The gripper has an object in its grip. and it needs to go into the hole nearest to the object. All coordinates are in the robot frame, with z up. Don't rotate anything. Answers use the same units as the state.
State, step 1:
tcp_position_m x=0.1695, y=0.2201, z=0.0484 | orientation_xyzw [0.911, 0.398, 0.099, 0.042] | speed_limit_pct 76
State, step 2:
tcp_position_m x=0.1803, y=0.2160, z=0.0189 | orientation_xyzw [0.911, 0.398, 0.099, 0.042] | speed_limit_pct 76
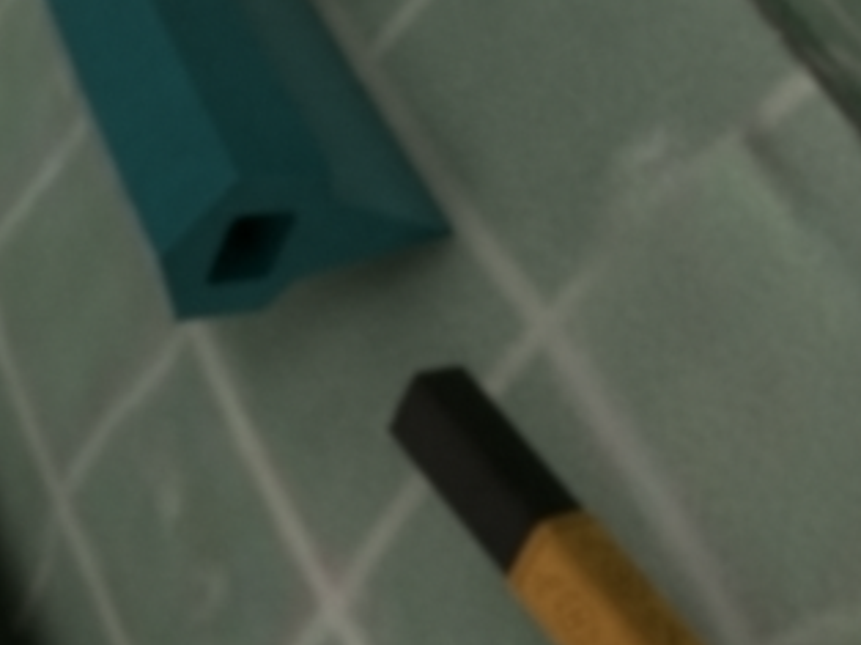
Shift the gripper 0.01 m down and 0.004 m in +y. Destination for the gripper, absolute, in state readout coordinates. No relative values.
x=0.1803, y=0.2200, z=0.0089
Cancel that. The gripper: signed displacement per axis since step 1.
x=0.0108, y=-0.0041, z=-0.0295
